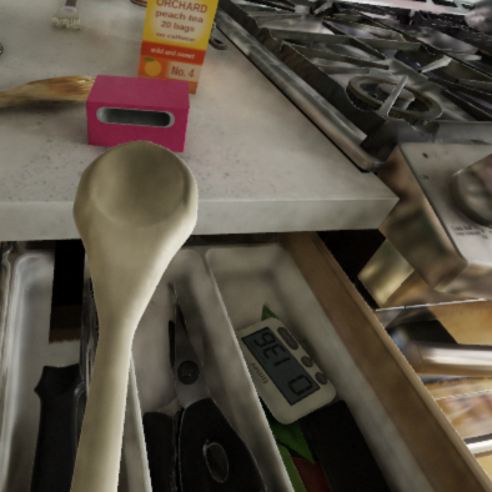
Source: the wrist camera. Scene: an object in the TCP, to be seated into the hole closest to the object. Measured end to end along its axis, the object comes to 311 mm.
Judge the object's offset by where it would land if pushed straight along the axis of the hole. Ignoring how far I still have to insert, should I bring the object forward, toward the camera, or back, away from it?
I should bring it back.
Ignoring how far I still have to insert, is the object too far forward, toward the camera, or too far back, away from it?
It's too far forward.
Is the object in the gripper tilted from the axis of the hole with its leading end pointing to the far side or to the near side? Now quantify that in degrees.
Near side, 1°
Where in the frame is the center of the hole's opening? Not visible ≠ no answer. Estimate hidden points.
(135, 117)
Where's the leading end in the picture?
(143, 144)
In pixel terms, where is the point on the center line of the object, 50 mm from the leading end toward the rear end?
(135, 208)
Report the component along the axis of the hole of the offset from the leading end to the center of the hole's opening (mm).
91 mm
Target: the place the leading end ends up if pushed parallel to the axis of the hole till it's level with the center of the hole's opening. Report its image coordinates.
(152, 77)
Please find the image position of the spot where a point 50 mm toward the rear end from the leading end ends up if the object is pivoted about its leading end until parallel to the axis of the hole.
(135, 207)
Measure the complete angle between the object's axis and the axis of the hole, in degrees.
1°
